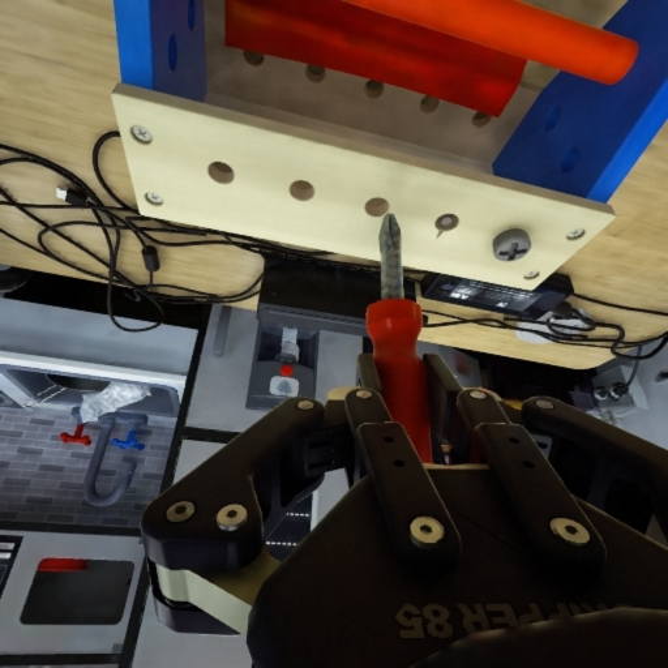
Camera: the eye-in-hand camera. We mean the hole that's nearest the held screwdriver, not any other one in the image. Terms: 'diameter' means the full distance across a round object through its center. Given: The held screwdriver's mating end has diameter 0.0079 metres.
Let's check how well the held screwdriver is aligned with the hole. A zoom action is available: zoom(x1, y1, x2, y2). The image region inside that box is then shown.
zoom(330, 140, 470, 280)
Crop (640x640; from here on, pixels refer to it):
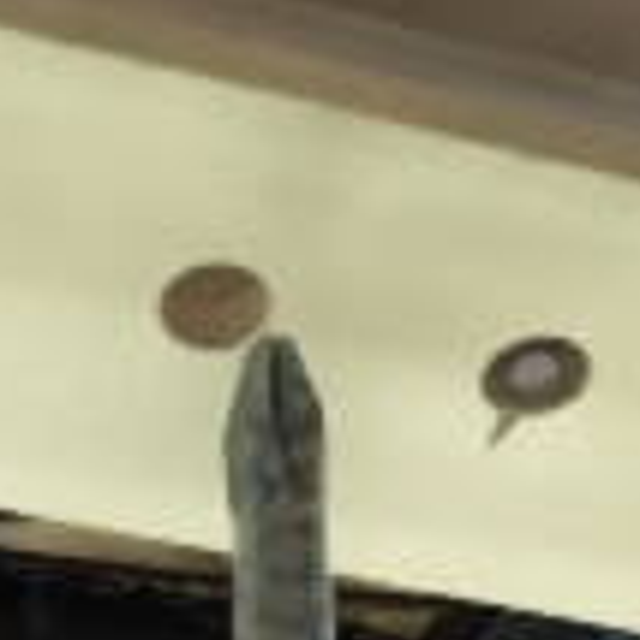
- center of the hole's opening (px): (215, 308)
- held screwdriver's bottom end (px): (271, 342)
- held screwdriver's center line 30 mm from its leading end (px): (281, 580)
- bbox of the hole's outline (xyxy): [162, 266, 268, 348]
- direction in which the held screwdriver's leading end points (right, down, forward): [0.02, -0.93, 0.36]
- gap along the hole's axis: 11.8 mm
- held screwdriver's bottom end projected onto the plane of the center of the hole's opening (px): (268, 268)
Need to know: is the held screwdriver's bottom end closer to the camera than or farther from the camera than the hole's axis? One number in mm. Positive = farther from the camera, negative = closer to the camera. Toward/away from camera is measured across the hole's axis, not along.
-5.2
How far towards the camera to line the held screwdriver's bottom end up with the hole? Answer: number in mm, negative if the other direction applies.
-5.2
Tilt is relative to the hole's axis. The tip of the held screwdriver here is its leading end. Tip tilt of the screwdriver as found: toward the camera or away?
As found, the tip is tilted 9° toward the camera.
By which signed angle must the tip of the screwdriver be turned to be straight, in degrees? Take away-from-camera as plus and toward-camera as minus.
+9°
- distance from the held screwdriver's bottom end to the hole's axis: 8.1 mm
